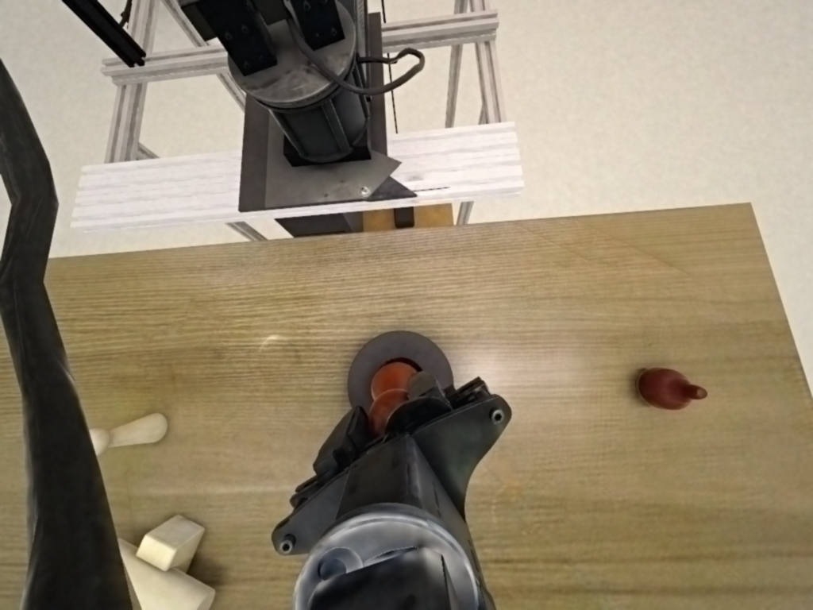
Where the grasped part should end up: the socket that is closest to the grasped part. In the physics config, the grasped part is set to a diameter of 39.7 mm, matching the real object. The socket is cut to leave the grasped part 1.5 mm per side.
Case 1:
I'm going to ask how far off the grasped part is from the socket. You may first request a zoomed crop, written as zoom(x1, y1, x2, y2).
zoom(340, 330, 440, 430)
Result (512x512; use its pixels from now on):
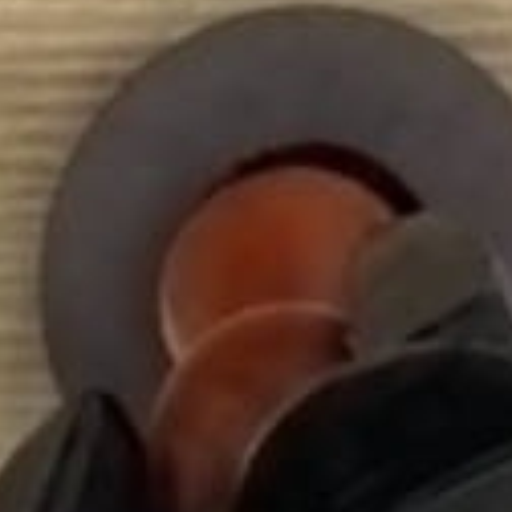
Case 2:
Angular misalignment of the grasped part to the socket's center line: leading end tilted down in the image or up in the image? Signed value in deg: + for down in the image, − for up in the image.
-11.8
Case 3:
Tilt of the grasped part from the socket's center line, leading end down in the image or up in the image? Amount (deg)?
up, 11.8°
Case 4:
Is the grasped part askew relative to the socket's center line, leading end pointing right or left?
left
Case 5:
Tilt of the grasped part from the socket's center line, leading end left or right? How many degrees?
left, 5.5°
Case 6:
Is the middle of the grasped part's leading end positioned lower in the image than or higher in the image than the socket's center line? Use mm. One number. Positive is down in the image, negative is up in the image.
1.8
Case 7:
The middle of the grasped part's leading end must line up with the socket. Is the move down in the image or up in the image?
up
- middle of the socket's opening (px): (307, 277)
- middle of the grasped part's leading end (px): (294, 297)
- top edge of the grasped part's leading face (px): (295, 165)
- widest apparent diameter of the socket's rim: 278 px
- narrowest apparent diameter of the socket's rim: 265 px
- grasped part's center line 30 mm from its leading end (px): (293, 368)
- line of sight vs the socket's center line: 7.1°
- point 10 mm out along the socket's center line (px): (301, 283)
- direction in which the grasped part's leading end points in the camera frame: [-0.03, -0.01, 1.00]
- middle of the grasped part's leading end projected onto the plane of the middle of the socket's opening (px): (302, 289)
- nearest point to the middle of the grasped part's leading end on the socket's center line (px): (300, 284)
